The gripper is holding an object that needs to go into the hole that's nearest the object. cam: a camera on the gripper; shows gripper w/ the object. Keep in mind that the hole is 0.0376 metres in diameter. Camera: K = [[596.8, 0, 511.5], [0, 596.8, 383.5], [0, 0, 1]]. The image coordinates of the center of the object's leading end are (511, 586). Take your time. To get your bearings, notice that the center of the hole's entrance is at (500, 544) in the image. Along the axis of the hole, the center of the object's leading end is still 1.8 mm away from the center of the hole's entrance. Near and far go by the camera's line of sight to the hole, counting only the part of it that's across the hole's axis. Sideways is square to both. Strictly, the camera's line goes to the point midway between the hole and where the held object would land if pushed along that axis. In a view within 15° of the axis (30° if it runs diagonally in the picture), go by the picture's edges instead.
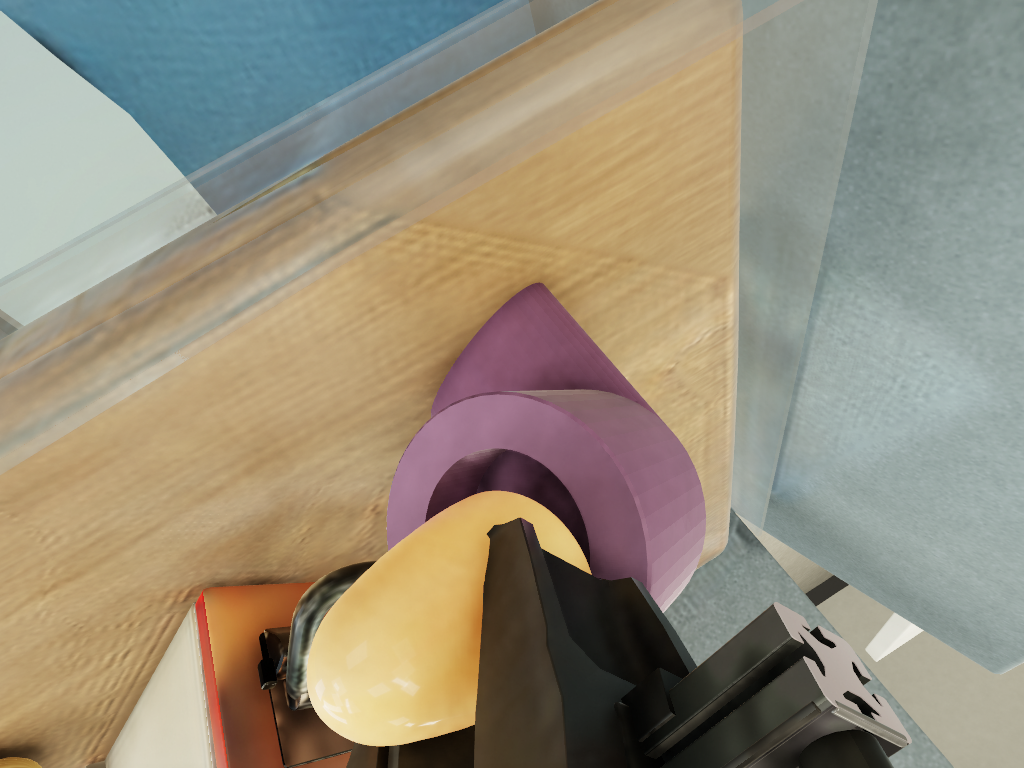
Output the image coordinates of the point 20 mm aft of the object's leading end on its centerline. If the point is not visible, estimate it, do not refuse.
(445, 624)
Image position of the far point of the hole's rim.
(434, 580)
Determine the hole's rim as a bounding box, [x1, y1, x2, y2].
[424, 448, 589, 642]
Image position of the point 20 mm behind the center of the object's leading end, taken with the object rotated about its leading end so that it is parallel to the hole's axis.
(448, 622)
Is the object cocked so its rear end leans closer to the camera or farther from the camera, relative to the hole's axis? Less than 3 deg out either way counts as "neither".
neither
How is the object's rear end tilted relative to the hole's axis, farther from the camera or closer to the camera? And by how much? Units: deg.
2 deg farther
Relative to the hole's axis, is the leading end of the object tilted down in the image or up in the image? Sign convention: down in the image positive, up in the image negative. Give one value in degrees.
0
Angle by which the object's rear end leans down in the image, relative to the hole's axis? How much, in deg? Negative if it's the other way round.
0
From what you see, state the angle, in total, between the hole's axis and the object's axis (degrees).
2
